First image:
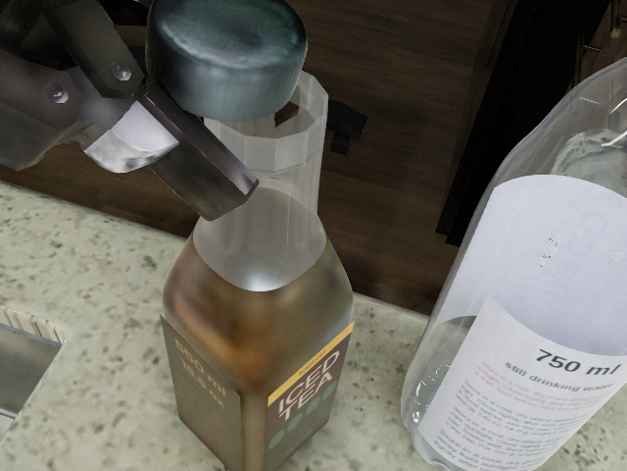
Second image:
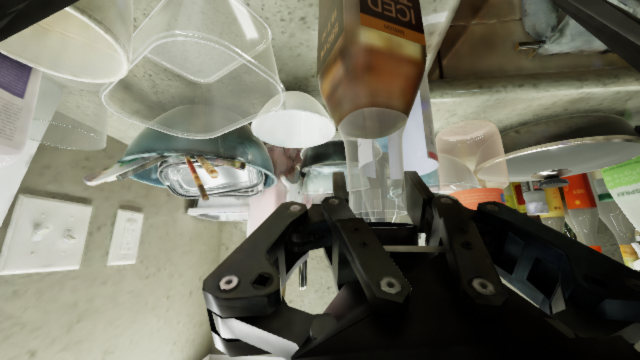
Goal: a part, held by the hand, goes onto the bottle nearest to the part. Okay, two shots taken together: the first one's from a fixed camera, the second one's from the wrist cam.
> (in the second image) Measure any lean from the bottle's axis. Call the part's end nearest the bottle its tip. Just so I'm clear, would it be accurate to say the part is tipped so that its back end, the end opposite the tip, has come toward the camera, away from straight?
No
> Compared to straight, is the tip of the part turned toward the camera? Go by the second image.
Yes
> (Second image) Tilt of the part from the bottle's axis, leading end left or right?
right
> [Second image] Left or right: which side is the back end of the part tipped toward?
Left
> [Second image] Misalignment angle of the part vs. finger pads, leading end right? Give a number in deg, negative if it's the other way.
0
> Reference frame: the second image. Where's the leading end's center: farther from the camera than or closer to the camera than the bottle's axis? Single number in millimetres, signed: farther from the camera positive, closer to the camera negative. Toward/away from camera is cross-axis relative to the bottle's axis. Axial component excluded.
-12.9
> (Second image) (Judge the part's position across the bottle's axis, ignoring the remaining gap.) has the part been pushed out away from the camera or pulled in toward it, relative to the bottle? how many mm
pulled in toward the camera, 12.9 mm
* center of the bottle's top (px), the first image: (266, 99)
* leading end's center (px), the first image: (222, 67)
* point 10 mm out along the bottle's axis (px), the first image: (268, 69)
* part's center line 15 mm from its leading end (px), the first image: (230, 23)
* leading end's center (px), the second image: (379, 224)
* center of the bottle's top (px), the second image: (378, 214)
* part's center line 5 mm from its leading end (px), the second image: (379, 233)
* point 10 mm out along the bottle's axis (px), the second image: (379, 230)
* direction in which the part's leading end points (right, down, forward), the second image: [-0.01, -1.00, 0.08]
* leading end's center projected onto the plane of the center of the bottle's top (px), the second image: (378, 211)
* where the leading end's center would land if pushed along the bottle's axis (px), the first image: (222, 89)
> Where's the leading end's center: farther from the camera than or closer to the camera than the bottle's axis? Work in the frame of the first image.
farther
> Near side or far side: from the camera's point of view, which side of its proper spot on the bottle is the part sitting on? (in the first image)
Far side
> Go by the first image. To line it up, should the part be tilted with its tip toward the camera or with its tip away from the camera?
Tilt it 5° with its tip toward the camera.
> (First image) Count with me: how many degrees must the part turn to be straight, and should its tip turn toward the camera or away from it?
5 degrees, toward the camera.
